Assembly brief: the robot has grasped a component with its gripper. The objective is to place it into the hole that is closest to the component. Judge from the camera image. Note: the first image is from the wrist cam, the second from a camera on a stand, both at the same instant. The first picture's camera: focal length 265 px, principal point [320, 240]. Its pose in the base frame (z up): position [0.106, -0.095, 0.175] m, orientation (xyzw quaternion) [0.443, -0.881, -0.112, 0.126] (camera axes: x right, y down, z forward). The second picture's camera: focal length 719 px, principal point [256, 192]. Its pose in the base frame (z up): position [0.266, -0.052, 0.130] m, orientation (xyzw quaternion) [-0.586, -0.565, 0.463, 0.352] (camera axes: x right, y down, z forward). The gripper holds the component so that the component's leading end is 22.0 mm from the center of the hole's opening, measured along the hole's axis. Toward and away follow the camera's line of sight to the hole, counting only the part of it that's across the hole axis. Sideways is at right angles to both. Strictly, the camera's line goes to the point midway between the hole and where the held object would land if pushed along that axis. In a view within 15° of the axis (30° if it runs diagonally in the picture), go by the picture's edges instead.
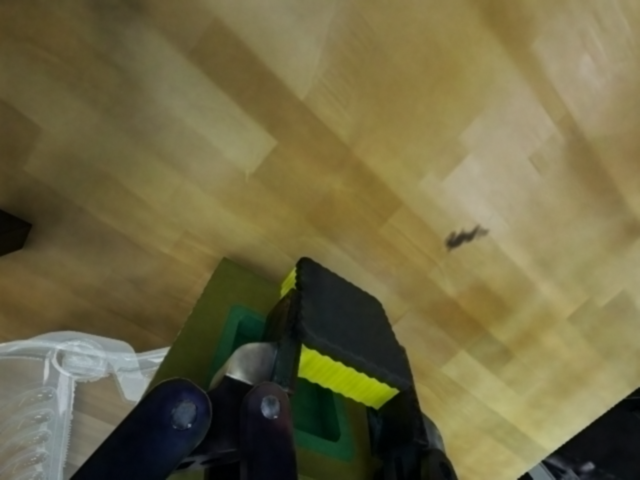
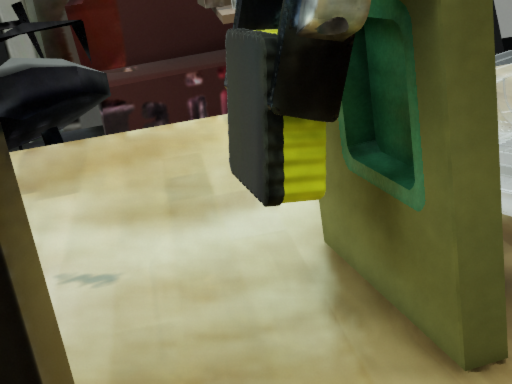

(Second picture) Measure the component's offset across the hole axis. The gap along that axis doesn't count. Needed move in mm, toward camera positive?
7.4 mm

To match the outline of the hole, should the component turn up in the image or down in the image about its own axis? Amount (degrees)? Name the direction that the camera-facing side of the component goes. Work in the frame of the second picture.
Down, 1°

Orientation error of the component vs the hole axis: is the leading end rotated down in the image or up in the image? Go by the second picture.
Down

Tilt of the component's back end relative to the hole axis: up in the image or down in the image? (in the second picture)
Up
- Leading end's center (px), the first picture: [325, 339]
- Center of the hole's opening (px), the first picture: [285, 369]
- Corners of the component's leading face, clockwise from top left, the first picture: [280, 281], [357, 323], [383, 414], [270, 367]
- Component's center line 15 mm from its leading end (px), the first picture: [346, 317]
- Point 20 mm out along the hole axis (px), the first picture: [309, 337]
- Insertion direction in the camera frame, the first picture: [-0.56, 0.80, 0.19]
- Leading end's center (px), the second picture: [300, 109]
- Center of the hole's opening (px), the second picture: [371, 97]
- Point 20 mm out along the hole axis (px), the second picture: [314, 109]
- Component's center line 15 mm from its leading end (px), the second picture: [256, 111]
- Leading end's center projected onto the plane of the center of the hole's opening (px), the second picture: [362, 96]
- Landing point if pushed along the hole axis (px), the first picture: [298, 374]
